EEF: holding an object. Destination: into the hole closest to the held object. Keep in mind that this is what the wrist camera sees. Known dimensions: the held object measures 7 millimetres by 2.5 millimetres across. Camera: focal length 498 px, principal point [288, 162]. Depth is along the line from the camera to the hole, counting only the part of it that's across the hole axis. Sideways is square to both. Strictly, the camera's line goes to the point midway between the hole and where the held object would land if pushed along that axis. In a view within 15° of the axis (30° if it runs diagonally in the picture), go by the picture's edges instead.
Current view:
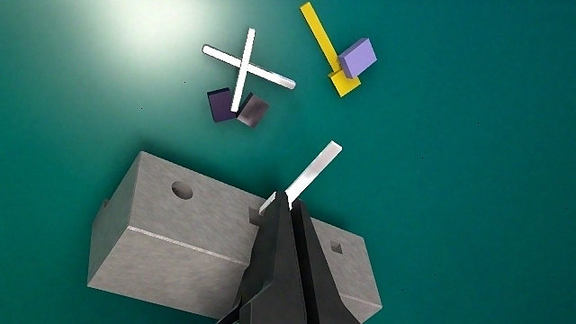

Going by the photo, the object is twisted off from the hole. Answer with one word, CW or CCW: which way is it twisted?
CW

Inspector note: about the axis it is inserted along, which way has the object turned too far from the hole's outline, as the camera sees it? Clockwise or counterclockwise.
clockwise

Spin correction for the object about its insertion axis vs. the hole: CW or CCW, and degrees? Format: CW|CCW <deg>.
CCW 12

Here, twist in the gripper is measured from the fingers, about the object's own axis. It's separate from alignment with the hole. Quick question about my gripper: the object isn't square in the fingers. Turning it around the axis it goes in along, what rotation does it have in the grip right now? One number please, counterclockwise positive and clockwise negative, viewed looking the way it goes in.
-13°

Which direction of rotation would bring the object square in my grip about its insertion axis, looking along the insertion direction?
Counterclockwise
